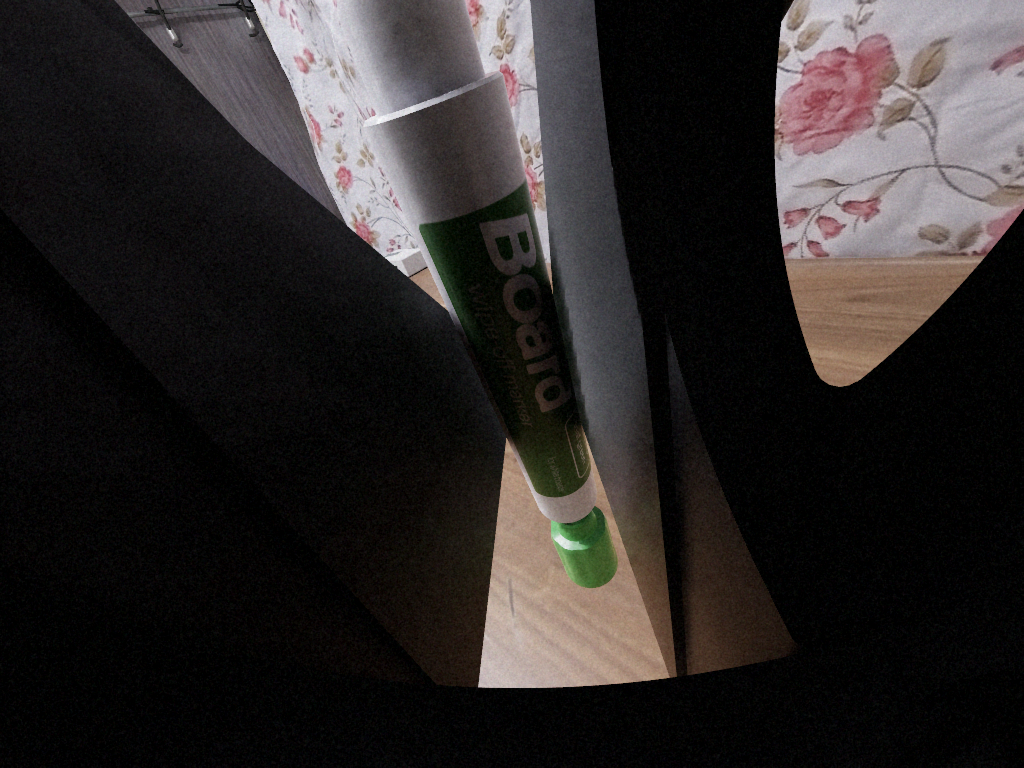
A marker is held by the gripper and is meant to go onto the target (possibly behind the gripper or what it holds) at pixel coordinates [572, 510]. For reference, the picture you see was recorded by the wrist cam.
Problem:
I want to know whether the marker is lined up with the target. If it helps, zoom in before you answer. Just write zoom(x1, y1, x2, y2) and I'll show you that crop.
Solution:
zoom(480, 370, 690, 580)
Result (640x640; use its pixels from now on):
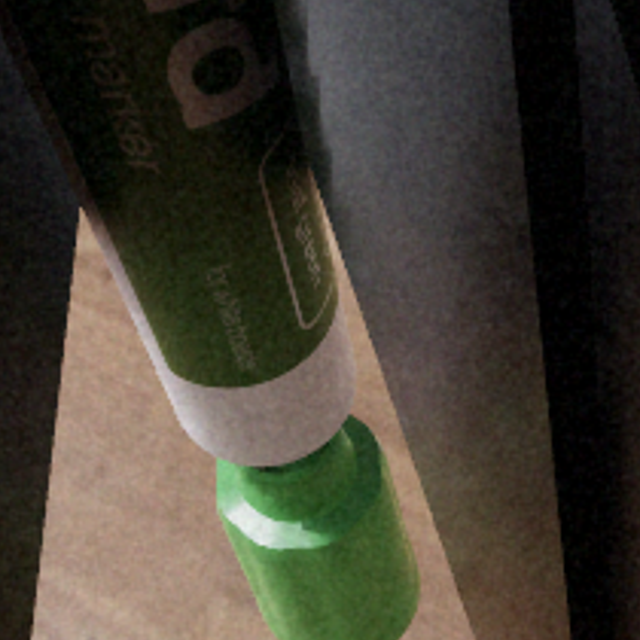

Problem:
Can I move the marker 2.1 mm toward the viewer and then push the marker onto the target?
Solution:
Not yet. Swing the marker's upper end 8° away from the viewer, pivoting on its bottom. Then make that move, and slide it straight on.
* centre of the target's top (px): [282, 428]
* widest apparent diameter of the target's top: 113 px
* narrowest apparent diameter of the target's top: 96 px
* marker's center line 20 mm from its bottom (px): [220, 253]
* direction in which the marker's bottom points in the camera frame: [0.27, 0.71, 0.65]
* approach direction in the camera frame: [0.30, 0.78, 0.54]
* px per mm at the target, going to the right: 10.7
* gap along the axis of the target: 4.6 mm
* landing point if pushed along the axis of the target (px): [274, 411]
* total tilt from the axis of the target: 8°
